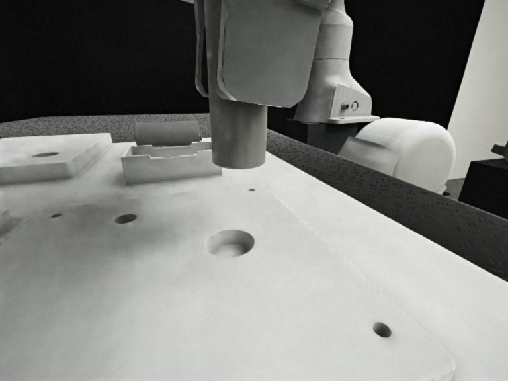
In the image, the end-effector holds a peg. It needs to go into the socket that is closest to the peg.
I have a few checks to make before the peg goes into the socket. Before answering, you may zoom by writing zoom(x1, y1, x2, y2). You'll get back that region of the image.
zoom(110, 10, 360, 260)
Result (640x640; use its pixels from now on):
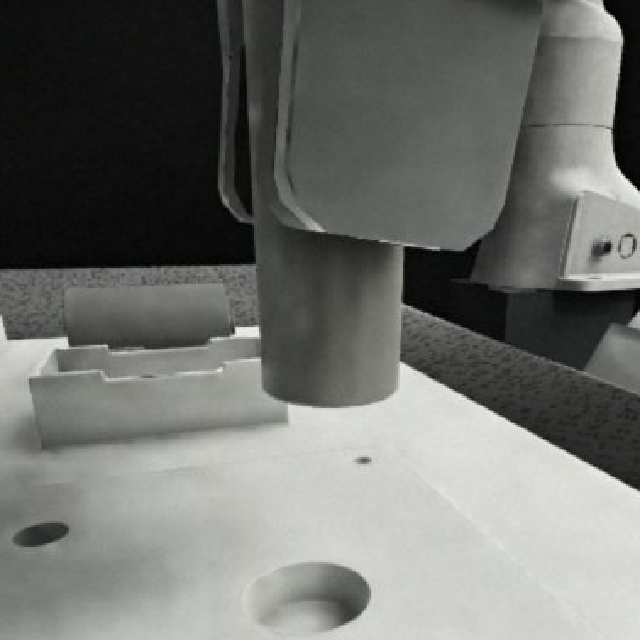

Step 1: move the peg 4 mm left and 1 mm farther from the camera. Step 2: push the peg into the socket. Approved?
Yes. It's already straight, so go ahead.
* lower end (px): (330, 389)
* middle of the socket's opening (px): (307, 593)
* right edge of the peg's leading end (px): (397, 388)
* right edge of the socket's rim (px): (369, 589)
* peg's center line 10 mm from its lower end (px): (330, 303)
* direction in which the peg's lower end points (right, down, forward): [-0.02, 0.93, 0.38]

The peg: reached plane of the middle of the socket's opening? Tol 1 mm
no
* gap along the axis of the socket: 29 mm
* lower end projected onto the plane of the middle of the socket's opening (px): (336, 597)
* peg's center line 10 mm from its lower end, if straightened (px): (328, 303)
